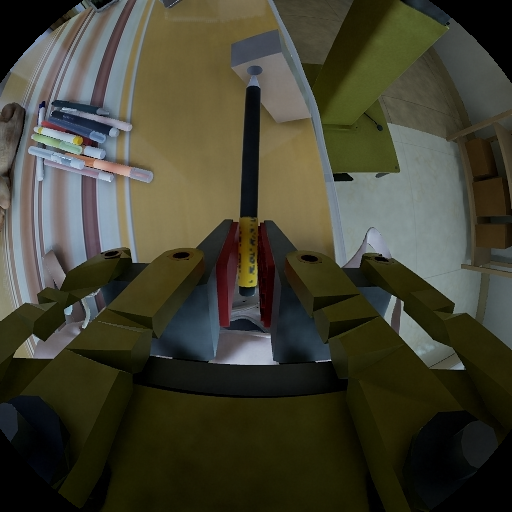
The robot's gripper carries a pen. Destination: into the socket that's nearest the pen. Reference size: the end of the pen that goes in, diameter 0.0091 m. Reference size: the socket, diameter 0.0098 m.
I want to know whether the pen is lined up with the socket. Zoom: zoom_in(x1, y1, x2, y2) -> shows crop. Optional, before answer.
zoom_in(210, 20, 310, 120)
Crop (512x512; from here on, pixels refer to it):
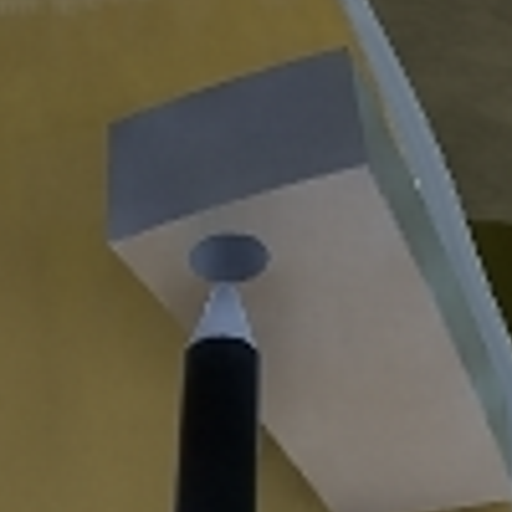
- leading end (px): (225, 282)
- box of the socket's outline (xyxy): [188, 232, 269, 283]
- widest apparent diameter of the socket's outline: 81 px
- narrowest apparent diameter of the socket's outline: 50 px
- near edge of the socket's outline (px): (227, 232)
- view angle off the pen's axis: 46 deg
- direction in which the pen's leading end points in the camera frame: [0.03, -1.00, -0.09]
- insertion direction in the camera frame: [-0.04, -0.99, -0.09]
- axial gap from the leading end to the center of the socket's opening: 1.5 mm
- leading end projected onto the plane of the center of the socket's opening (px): (224, 274)
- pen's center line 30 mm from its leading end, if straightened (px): (235, 462)
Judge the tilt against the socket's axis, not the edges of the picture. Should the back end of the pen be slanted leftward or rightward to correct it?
It should be slanted rightward.
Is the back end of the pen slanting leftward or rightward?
It slants leftward.
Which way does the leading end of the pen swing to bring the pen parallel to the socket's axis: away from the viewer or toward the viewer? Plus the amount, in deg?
0 deg
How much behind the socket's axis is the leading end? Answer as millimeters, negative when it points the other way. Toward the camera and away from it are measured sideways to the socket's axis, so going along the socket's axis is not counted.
+3.1
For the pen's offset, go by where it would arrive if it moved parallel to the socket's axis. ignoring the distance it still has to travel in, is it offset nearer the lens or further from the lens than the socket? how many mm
further from the lens, 3.1 mm
